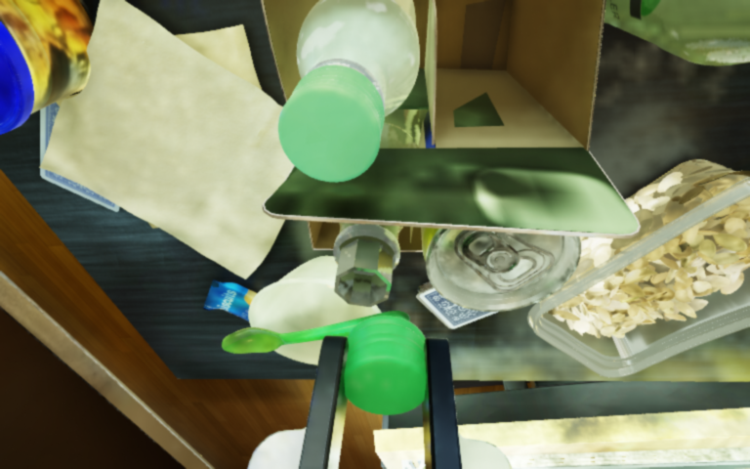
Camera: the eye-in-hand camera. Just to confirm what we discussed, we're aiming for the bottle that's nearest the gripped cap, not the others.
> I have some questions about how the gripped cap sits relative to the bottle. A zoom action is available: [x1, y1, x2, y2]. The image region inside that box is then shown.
[290, 240, 490, 440]
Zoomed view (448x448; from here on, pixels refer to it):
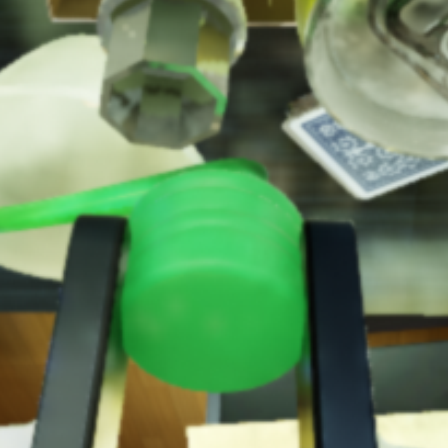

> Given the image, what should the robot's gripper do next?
Swing the gripped cap's back end 9° to the far side, pivoting on its leading end. Move the gripped cap 9.7 mm left and 8.0 mm to the near side. Then guide it straight on.
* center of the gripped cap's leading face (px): [216, 228]
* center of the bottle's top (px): [161, 107]
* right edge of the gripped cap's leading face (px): [303, 235]
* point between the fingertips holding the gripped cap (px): [215, 260]
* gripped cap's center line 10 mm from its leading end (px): [214, 283]
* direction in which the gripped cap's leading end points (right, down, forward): [0.06, -0.50, 0.86]
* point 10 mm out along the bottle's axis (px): [155, 158]

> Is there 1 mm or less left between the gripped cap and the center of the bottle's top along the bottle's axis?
no
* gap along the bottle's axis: 15.2 mm
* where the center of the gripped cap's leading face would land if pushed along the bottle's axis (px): [220, 146]
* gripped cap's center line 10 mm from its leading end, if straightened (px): [213, 291]
